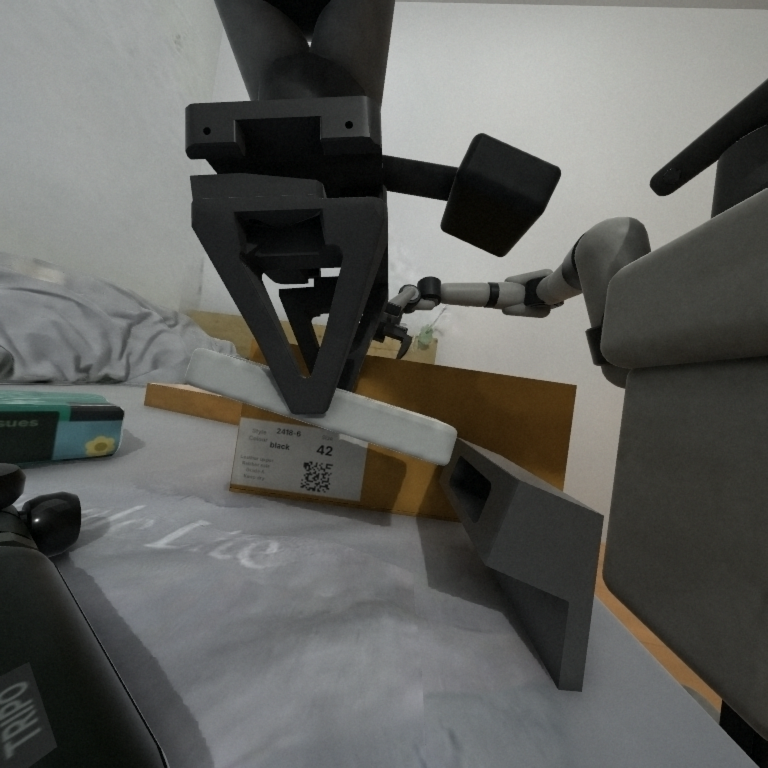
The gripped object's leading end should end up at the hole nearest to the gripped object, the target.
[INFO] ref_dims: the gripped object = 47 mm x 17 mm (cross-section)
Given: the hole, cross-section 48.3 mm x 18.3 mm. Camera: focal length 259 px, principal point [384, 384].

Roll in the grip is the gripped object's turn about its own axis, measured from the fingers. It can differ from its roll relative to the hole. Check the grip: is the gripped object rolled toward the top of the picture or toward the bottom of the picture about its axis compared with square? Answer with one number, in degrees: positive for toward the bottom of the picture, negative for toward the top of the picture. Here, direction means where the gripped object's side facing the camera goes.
-2

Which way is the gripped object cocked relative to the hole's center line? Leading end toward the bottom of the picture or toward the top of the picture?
up

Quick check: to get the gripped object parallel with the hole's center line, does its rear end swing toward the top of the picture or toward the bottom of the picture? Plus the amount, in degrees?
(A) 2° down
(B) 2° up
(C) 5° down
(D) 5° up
D

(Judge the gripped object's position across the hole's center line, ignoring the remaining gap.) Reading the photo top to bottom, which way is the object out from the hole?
Toward the top

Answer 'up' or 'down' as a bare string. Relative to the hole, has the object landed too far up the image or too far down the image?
up

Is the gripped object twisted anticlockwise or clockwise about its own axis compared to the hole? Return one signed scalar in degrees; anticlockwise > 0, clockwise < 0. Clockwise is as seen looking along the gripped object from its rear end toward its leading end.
+1

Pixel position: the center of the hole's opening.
[466, 483]

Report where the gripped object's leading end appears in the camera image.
[443, 440]

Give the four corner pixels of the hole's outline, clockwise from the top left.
[460, 454], [493, 484], [475, 526], [448, 483]

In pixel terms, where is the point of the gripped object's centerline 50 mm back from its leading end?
[348, 410]

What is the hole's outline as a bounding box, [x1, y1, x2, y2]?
[448, 454, 493, 526]

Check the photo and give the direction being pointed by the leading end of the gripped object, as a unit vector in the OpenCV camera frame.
[0.95, 0.30, -0.02]

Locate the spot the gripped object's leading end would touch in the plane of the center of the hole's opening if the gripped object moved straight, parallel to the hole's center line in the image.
[478, 454]
